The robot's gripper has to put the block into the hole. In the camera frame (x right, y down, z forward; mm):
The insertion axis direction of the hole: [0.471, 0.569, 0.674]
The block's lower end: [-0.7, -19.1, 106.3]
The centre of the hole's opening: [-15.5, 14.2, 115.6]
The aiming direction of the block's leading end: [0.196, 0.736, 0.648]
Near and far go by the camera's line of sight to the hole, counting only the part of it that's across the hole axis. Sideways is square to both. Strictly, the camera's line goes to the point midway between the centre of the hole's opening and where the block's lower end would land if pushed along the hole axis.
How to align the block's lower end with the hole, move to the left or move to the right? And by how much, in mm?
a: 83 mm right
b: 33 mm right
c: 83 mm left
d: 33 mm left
d

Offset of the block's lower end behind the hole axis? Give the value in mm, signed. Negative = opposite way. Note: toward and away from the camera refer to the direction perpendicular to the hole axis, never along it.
2

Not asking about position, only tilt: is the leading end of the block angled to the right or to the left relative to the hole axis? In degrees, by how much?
Left, 18.5 degrees
